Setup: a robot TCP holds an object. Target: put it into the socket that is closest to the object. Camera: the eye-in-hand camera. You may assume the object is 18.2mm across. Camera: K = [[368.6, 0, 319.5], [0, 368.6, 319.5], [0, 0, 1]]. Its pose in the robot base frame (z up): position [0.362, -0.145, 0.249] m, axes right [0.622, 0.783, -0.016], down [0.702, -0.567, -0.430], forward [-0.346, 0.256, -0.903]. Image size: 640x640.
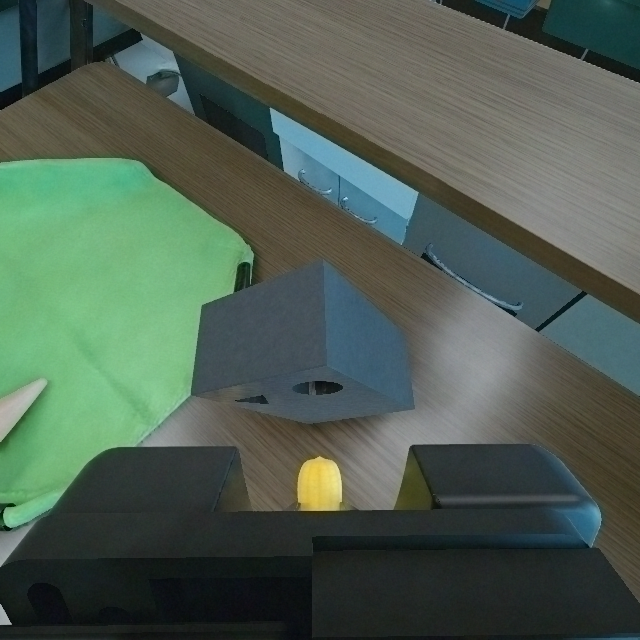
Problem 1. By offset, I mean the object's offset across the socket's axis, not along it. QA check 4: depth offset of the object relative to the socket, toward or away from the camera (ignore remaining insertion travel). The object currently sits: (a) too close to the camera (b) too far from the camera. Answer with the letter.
b
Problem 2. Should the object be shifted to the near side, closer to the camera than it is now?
Yes
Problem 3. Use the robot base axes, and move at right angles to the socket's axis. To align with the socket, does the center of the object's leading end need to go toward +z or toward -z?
+z
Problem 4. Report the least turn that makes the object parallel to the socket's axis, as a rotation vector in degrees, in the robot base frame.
[-7, -10, 1]
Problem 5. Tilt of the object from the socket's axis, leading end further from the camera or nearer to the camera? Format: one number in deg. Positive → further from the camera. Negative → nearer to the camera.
-12
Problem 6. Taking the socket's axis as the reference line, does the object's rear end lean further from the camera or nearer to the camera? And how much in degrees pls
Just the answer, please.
further, 12 degrees
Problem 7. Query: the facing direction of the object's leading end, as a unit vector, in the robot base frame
[-0.77, 0.60, 0.21]
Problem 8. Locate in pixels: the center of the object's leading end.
[319, 456]
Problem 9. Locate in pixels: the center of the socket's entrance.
[317, 388]
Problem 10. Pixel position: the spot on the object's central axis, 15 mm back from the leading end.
[319, 495]
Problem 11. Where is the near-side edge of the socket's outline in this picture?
[317, 381]
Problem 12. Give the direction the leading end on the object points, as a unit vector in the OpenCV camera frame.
[-0.01, -0.97, 0.23]
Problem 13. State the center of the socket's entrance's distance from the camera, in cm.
16.6 cm
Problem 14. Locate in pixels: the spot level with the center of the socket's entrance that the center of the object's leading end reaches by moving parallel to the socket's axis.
[317, 390]
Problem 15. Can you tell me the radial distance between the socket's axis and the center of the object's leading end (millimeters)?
2.8 mm
